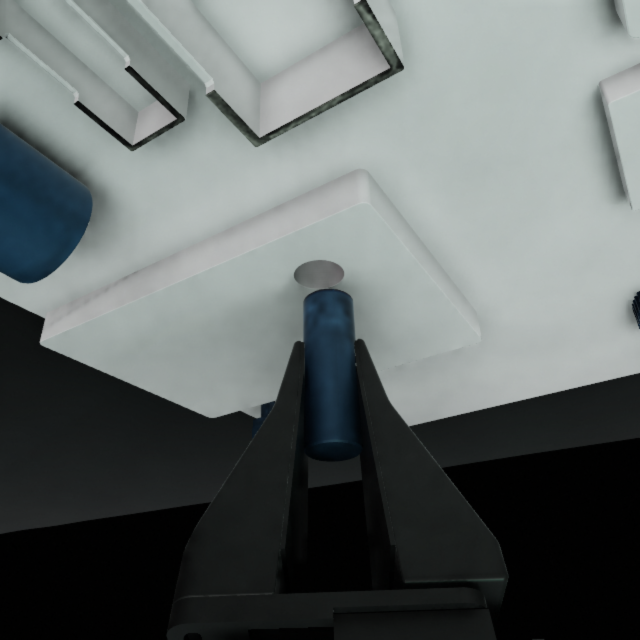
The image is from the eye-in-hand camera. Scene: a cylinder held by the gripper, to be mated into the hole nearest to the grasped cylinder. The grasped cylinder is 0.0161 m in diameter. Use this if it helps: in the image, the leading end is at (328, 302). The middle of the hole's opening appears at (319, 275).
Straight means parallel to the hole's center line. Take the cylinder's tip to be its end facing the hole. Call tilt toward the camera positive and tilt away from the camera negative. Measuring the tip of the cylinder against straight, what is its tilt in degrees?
-2.7°
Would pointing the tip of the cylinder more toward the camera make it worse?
No
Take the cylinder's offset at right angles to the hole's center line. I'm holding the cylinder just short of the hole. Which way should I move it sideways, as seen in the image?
Left.
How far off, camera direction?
7.2 mm too close to the camera.
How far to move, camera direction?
7.2 mm away from the camera.
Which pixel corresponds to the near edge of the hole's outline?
(318, 260)
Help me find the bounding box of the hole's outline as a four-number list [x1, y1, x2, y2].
[294, 260, 343, 289]
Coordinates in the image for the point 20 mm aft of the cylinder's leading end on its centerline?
(330, 357)
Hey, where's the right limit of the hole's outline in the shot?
(344, 274)
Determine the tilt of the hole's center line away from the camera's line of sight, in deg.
55.4
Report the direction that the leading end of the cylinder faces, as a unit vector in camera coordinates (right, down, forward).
[-0.02, -0.84, 0.54]
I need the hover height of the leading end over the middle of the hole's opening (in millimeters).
15.6
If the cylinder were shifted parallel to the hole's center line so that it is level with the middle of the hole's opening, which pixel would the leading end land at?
(326, 262)
